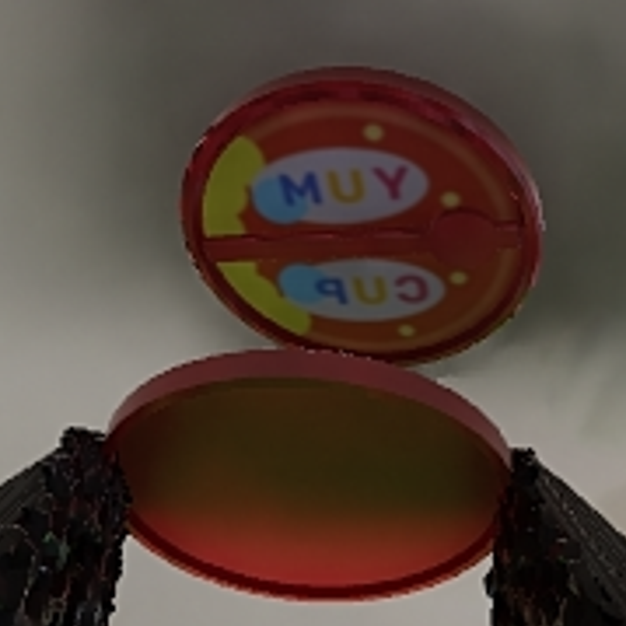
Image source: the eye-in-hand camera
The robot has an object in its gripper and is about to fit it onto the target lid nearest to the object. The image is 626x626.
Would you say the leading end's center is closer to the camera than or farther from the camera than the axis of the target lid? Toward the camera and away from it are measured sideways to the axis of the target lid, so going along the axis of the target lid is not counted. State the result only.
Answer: Farther

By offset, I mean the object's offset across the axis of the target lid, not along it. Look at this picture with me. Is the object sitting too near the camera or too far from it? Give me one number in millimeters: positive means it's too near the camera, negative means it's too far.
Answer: -13.8 mm

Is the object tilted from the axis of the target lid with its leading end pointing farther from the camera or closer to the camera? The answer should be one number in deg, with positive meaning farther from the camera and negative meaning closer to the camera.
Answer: 1.5

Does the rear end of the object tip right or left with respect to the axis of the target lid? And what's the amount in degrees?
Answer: Right, 6.2°

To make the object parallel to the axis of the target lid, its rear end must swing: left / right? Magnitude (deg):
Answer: Left, 6.2°

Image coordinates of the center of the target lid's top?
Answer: (355, 247)

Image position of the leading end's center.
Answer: (307, 482)

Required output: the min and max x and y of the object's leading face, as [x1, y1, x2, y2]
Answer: [106, 344, 514, 576]

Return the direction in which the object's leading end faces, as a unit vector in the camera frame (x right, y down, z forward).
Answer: [0.04, -0.56, 0.83]

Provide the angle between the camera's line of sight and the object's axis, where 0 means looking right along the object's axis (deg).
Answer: 56.4°

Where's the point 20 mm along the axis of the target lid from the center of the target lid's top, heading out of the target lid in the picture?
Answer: (330, 356)

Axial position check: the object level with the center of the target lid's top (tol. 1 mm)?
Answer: No

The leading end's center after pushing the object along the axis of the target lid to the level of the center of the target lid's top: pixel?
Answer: (345, 318)
